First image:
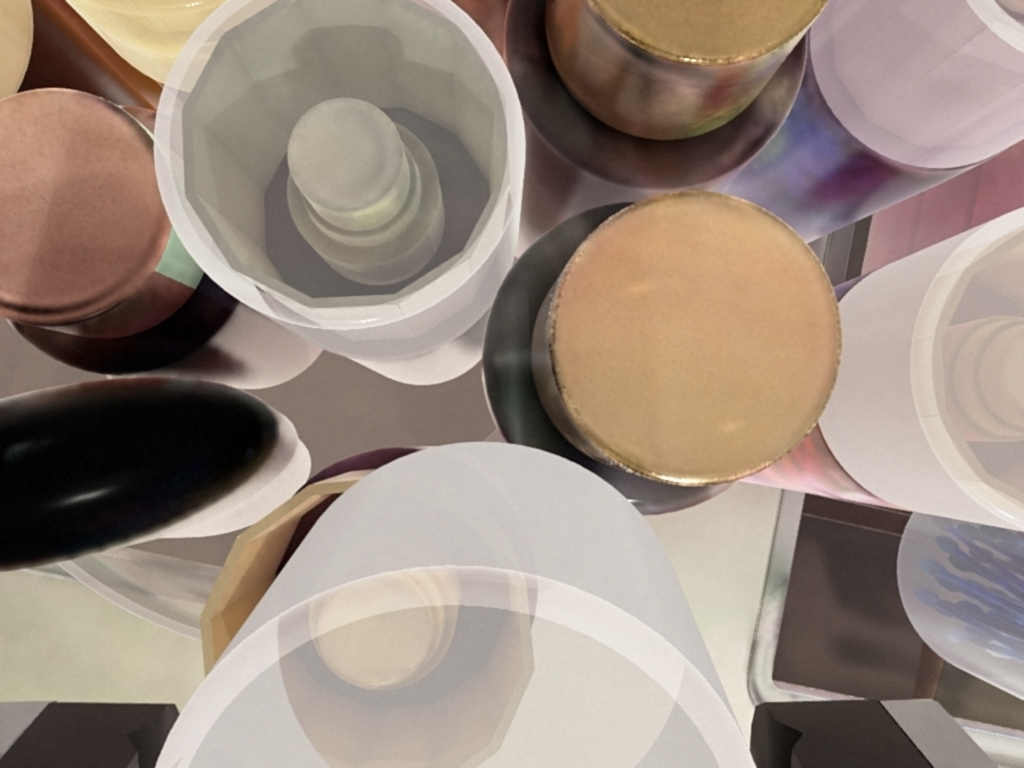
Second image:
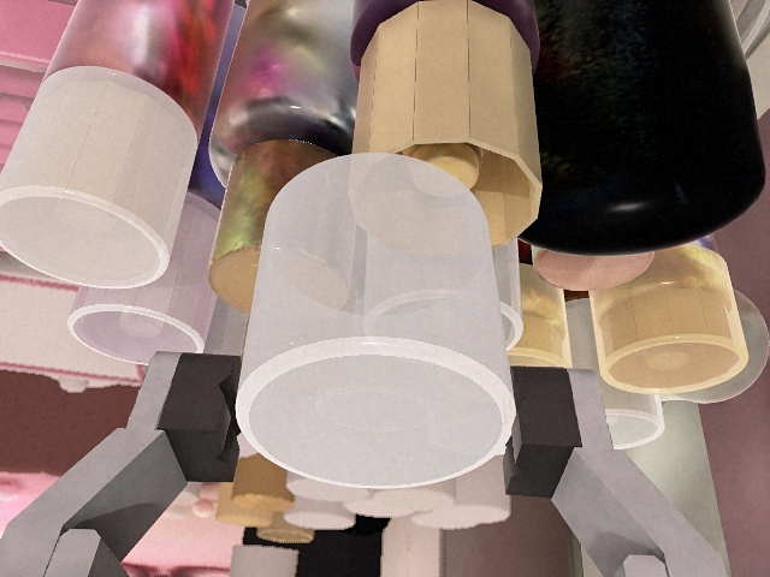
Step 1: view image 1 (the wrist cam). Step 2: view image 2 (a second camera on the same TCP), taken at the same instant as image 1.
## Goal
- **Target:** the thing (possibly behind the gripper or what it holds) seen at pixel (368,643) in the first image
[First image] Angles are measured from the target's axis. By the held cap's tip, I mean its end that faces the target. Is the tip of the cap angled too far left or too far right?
Too far right
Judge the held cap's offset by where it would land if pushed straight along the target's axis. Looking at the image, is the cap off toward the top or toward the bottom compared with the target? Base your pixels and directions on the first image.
It's off toward the top of the image.
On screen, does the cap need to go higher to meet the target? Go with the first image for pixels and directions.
No
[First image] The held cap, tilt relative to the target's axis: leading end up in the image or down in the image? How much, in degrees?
Up, 11°
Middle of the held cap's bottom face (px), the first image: [482, 641]
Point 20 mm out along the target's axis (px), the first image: [349, 681]
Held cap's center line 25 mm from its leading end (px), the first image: [474, 744]
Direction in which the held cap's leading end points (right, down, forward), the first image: [0.00, -0.14, 0.99]
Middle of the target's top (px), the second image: [444, 205]
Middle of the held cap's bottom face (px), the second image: [376, 243]
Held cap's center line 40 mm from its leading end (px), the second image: [372, 399]
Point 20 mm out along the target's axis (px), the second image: [443, 281]
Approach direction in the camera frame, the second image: [0.05, -0.86, 0.51]
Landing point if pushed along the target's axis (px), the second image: [379, 208]
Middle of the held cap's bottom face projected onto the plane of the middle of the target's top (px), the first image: [481, 626]
